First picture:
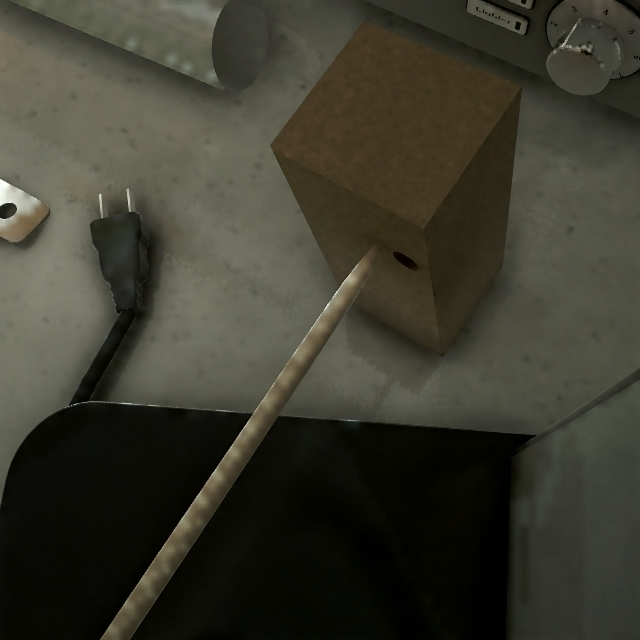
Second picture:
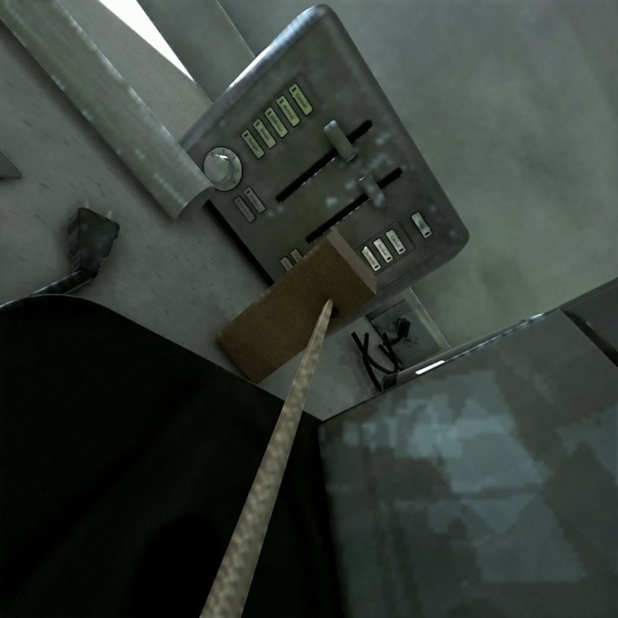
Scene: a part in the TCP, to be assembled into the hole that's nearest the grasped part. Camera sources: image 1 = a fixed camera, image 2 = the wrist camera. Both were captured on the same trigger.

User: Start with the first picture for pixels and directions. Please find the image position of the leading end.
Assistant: (379, 245)
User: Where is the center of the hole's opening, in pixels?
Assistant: (405, 261)
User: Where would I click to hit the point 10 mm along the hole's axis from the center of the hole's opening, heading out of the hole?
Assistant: (385, 290)
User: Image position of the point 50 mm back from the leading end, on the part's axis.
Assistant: (276, 398)
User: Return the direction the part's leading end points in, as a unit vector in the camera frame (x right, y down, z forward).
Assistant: [0.55, -0.82, 0.18]
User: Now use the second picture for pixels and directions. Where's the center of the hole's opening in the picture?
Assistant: (332, 312)
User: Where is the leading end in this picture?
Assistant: (330, 300)
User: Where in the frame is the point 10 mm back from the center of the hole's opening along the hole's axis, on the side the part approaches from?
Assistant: (330, 318)
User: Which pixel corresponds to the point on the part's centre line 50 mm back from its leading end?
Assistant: (318, 334)
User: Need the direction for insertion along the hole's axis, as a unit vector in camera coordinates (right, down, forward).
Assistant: [0.20, -0.34, 0.92]
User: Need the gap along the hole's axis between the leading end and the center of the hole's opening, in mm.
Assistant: 1.3 mm
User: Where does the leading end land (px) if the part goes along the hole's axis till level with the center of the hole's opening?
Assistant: (330, 300)
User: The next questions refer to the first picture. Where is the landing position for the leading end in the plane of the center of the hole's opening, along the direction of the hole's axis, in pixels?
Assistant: (381, 242)
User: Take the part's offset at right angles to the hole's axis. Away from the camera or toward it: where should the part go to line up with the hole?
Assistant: Away from it
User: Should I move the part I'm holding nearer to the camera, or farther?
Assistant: I should move it farther.
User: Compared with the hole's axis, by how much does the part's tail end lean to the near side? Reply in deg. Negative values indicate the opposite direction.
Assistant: 1
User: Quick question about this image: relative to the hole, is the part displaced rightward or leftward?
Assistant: It's displaced leftward.
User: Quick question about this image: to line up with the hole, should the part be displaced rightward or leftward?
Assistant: It should be displaced rightward.
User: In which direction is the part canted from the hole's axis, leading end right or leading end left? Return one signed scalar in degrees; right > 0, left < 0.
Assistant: -1
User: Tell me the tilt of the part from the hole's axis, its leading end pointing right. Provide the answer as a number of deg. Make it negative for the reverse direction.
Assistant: -1
